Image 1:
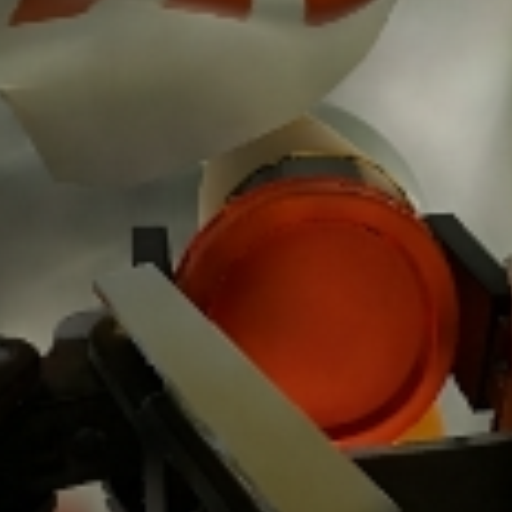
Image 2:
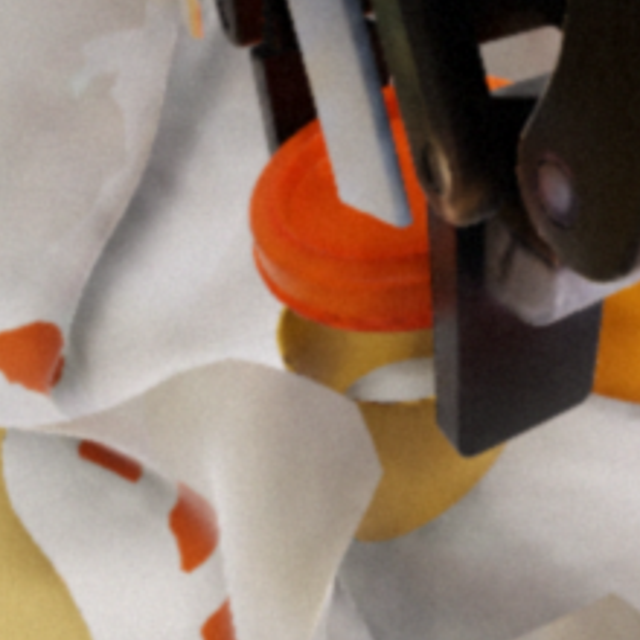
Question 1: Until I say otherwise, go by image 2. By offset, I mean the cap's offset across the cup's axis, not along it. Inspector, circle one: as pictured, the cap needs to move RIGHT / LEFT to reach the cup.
Left
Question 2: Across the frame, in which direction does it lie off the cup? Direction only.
right
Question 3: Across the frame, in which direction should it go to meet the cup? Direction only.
left
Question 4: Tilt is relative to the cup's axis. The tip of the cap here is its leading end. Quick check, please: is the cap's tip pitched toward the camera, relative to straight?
No
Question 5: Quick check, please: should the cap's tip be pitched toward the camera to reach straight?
Yes
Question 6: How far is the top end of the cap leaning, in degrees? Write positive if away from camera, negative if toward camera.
-4.6°
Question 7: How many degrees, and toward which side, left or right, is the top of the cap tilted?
6.1 degrees, left
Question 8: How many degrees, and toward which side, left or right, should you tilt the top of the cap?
6.1 degrees, right
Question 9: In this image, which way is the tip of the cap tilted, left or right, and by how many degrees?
Right, 6.1 degrees
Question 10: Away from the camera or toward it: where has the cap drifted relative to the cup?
Toward it
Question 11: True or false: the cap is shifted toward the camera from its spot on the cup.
True
